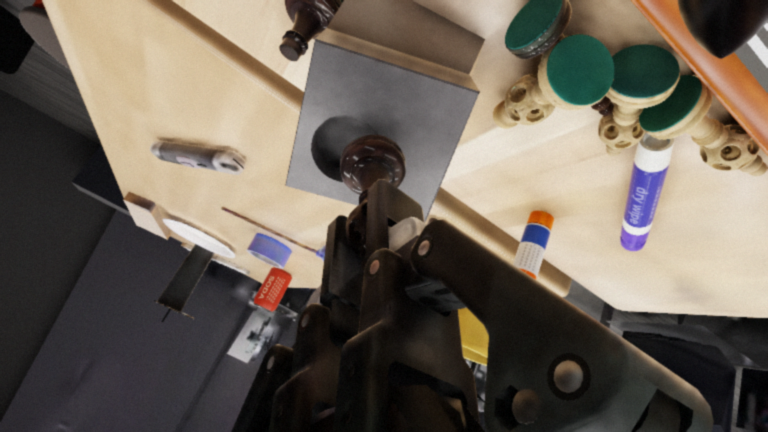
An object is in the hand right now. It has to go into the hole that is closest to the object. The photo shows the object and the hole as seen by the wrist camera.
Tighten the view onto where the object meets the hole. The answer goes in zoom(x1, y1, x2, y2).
zoom(290, 0, 500, 210)
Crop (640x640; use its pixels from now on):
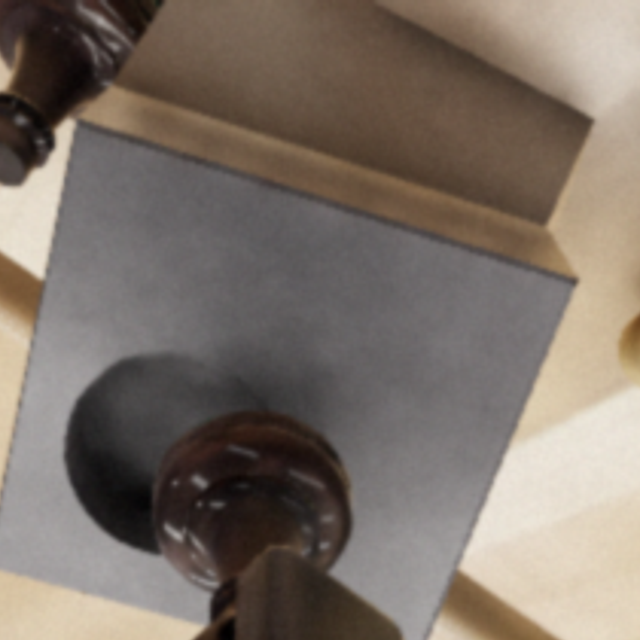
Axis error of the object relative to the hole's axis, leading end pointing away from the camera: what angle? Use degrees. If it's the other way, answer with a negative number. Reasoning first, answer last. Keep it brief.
Leading end at (251, 492)
10 mm back along its center line: (253, 533)
If it were straight, that would be at (248, 522)
The difference has a component of 10.3 px farther from the camera
At about 6.63 px/mm, that's 10.3 / 6.63 = 1.6 mm
Its tail end leans asin(1.6 / 10) = 9° that way, so its leading end points closer to the camera
Final answer: -9
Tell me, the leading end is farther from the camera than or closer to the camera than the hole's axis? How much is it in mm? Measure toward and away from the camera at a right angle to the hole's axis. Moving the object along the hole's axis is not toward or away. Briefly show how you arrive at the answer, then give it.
Leading end at (251, 492), hole at (172, 459)
Gap along the axis ≈ 12.8 mm
Pushed straight in, it lands at (256, 458)
Its miss has a component of 17.7 px closer to the camera
Scale that way ≈ 6.14 px/mm
Offset = 17.7 / 6.14 = 2.9 mm
Final answer: 2.9 mm closer
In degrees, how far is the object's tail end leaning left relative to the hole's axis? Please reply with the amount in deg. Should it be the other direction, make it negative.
-6
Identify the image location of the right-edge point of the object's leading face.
(348, 507)
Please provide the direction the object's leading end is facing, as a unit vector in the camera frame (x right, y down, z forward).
[-0.04, -0.65, 0.76]
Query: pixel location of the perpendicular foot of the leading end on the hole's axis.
(163, 493)
